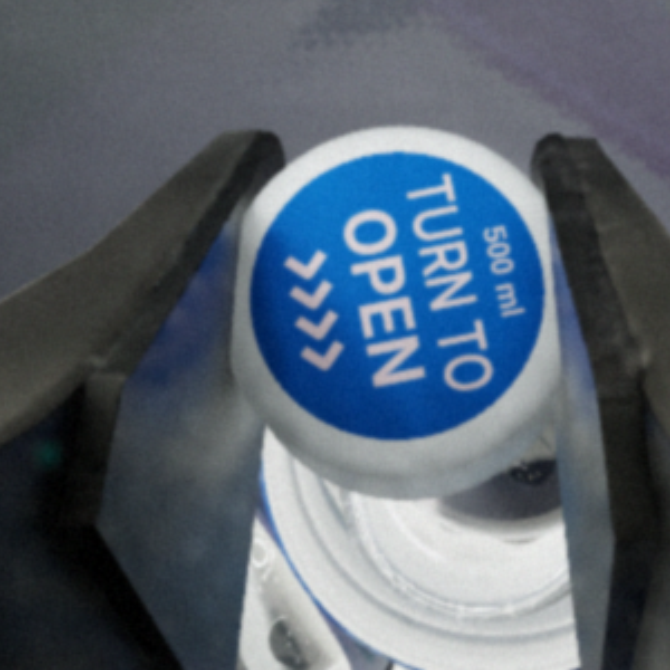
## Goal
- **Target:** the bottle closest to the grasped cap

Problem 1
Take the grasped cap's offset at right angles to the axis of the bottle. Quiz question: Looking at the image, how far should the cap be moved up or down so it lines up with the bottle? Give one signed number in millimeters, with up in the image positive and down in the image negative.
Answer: -15.2 mm
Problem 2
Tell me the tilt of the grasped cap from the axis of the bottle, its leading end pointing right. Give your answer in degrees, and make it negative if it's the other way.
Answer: -1.4
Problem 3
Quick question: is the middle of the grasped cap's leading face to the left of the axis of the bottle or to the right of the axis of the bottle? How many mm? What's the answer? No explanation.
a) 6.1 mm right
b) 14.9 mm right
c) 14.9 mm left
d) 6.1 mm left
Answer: d
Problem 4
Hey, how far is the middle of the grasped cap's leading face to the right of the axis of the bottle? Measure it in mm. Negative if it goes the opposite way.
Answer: -6.1
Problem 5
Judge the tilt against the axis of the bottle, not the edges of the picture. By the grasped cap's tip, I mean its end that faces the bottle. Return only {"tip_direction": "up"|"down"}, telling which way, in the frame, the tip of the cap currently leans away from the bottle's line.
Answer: {"tip_direction": "down"}
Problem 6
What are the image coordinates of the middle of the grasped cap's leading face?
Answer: (408, 332)
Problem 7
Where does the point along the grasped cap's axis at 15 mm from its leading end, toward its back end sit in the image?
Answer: (398, 296)
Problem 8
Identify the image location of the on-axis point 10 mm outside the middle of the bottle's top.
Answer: (472, 500)
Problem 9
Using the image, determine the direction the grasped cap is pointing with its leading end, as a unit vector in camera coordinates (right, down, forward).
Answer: [0.03, 0.27, 0.96]
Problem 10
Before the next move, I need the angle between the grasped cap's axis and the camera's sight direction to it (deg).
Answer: 11.9°
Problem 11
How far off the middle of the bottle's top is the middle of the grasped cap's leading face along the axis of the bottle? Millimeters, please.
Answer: Can't tell exactly when looking along the axis: roughly 2 to 17 mm. A look from the side would help.
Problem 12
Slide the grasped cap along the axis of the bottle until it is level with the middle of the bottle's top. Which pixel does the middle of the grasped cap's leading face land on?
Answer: (414, 331)
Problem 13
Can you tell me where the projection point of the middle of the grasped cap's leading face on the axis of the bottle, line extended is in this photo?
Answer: (474, 496)
